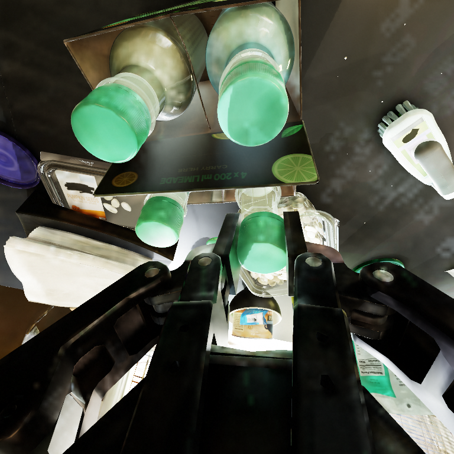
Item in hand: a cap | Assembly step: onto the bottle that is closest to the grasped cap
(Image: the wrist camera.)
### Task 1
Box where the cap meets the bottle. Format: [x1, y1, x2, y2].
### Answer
[220, 170, 320, 270]
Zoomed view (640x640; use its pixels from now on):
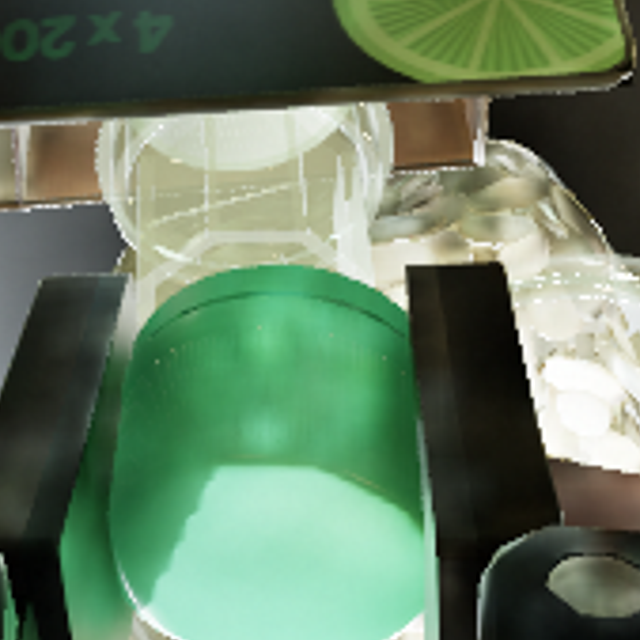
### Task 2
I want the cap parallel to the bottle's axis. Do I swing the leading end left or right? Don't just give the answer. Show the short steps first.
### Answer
Leading end at (280, 379)
10 mm back along its center line: (275, 470)
If it were straight, that would be at (287, 477)
The difference has a component of 11.9 px left
At about 13.28 px/mm, that's 11.9 / 13.28 = 0.9 mm
Its rear end leans asin(0.9 / 10) = 5° that way, so its leading end points right
Answer: left
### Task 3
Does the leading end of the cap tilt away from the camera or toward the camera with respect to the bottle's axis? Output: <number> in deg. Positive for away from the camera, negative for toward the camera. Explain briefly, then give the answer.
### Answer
If it were straight, the cap would be seen about 49° from end-on
It's seen about 44° from end-on
Its rear end leans 49 - 44 = 5° toward the camera, so its leading end points away from the camera
Answer: 5
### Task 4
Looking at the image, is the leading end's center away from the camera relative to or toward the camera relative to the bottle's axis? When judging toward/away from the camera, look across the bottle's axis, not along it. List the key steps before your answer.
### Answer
Leading end at (280, 379), bottle at (253, 314)
Gap along the axis ≈ 5.0 mm
Pushed straight on, it lands at (276, 335)
Its miss has a component of 22.0 px away from the camera
Scale that way ≈ 8.35 px/mm
Offset = 22.0 / 8.35 = 2.6 mm
Answer: away
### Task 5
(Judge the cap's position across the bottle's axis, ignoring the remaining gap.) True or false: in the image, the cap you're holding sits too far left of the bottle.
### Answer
False
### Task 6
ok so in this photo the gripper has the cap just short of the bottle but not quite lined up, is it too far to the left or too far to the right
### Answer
too far to the right
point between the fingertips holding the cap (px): (278, 374)
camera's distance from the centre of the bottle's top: 12.2 cm
